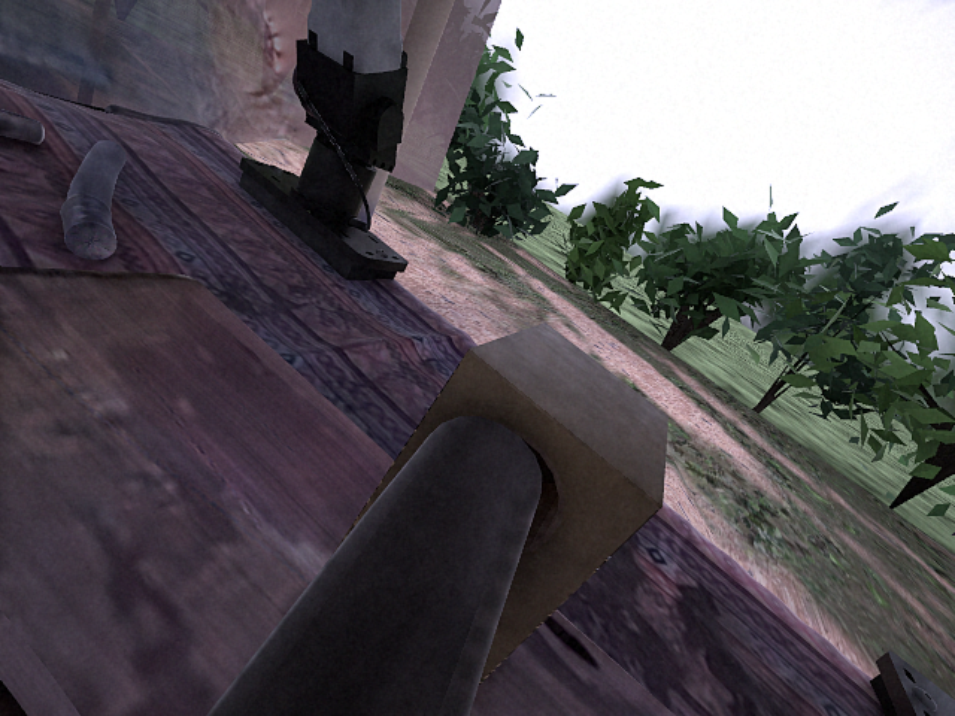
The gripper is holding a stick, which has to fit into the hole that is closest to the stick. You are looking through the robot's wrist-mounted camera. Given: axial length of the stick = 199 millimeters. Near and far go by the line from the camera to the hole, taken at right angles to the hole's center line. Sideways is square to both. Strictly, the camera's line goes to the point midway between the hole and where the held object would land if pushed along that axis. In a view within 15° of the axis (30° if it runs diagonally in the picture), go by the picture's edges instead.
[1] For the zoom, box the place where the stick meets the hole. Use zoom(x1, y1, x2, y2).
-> zoom(110, 176, 650, 716)
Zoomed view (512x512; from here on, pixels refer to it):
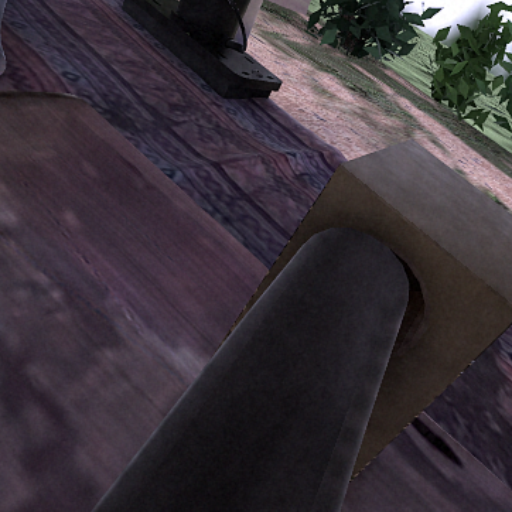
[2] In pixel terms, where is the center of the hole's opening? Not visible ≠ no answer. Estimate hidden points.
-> x=365, y=297
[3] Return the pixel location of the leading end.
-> x=350, y=279
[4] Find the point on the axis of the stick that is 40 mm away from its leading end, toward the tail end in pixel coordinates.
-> x=242, y=484
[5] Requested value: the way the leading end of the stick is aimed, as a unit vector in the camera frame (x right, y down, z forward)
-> [0.31, -0.37, 0.88]
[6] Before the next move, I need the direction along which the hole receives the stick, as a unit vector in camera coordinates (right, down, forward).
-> [0.39, -0.16, 0.90]
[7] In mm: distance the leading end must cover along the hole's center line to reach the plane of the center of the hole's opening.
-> 5.2 mm
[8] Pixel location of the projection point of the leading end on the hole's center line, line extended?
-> x=355, y=308
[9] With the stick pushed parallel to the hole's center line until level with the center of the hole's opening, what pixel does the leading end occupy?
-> x=360, y=270
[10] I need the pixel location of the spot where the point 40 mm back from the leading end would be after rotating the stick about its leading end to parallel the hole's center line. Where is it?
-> x=210, y=417
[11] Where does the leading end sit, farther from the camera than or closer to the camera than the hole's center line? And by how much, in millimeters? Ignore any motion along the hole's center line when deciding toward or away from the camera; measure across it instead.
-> Closer, 3.8 mm
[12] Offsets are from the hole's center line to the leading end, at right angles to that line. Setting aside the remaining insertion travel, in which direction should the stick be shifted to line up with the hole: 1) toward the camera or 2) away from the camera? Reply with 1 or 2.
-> 2
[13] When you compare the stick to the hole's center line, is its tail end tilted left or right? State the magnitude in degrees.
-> Right, 11°
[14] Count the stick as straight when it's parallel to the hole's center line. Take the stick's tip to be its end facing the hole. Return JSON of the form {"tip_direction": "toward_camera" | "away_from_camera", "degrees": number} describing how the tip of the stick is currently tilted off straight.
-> {"tip_direction": "toward_camera", "degrees": 7}
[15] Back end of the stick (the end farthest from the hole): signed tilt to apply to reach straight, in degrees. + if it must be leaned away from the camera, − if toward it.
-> -7°
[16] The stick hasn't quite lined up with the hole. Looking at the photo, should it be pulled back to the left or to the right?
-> It should be pulled back to the right.
